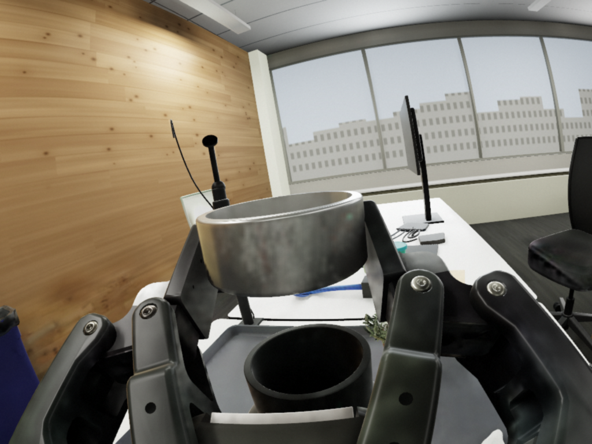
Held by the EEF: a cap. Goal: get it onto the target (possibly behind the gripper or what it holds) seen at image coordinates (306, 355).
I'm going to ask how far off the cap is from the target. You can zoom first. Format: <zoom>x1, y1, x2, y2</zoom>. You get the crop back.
<zoom>110, 114, 440, 444</zoom>
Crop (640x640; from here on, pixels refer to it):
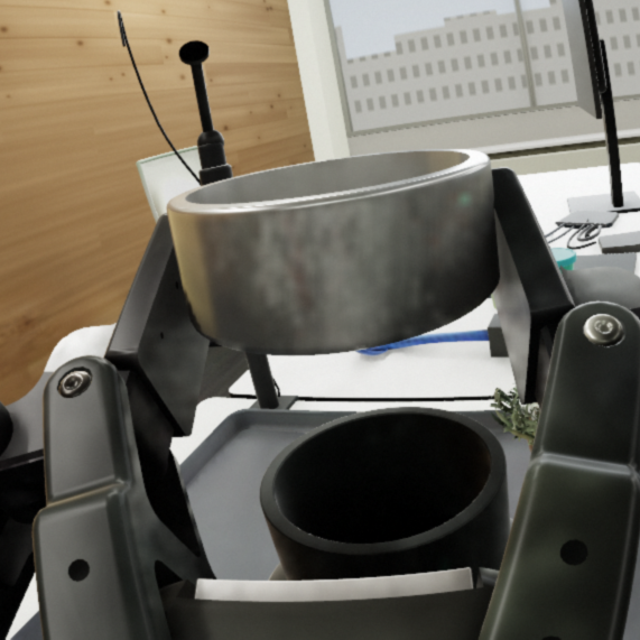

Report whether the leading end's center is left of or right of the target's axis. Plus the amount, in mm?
0.3 mm left

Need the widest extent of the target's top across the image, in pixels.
250

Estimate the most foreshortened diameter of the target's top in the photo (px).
145

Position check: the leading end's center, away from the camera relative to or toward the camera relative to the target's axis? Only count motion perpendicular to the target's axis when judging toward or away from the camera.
Away

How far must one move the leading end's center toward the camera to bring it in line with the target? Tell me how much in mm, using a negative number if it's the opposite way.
6.0

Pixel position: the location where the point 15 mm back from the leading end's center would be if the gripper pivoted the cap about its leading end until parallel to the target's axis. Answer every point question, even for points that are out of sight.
(330, 212)

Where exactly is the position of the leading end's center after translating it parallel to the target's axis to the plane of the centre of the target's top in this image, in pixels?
(375, 452)

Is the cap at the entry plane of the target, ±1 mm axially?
No

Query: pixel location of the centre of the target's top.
(380, 468)

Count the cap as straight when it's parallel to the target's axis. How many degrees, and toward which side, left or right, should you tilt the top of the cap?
2 degrees, left

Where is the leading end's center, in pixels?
(345, 292)

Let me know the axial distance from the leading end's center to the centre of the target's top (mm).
35.4

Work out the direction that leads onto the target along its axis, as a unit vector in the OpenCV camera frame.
[0.17, 0.97, 0.18]

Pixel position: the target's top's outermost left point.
(258, 488)

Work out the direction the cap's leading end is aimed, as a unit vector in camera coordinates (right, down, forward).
[0.14, 0.97, 0.18]

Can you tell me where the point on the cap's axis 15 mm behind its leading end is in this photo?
(332, 211)

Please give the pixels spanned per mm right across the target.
5.2
